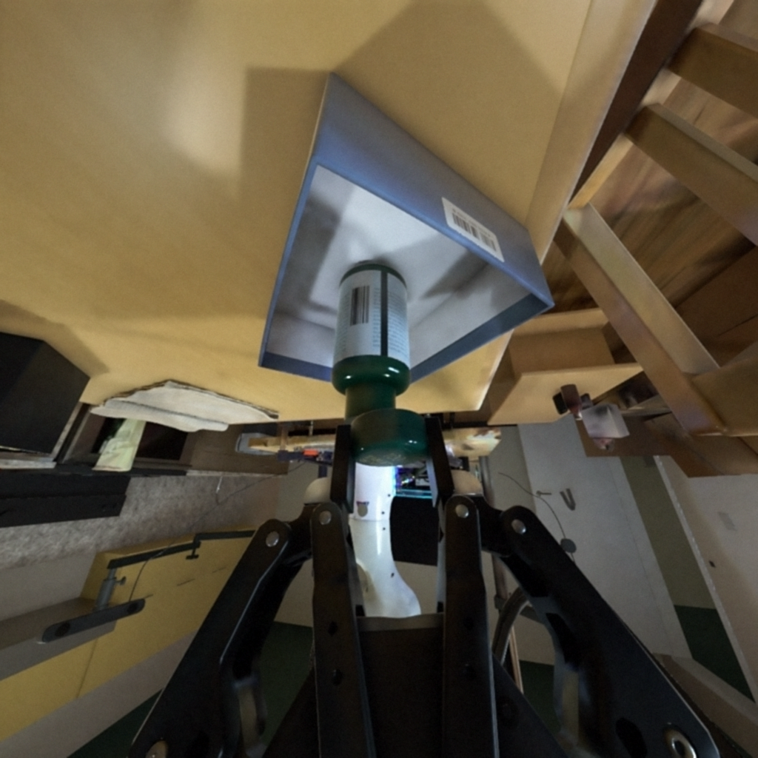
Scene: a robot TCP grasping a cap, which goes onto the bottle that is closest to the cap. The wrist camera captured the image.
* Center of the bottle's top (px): (370, 422)
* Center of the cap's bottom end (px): (387, 424)
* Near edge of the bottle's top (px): (369, 415)
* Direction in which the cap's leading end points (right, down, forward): [-0.05, -0.83, 0.55]
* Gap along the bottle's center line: 4.0 mm
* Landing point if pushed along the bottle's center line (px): (387, 417)
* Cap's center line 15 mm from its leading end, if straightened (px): (387, 453)

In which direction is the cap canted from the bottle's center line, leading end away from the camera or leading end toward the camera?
Away

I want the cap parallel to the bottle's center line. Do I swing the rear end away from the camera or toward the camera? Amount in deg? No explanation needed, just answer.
Away, 10.4 deg

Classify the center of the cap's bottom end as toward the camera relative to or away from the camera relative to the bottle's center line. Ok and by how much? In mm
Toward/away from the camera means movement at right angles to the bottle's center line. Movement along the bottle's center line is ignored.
Hard to tell from this view: somewhere between 22.0 mm toward and 10.0 mm toward. A closer look or another angle would help.

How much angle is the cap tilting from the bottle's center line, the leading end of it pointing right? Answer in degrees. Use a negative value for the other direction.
-3.5

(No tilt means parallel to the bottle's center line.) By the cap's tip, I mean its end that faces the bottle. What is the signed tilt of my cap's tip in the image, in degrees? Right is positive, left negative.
-3.5°
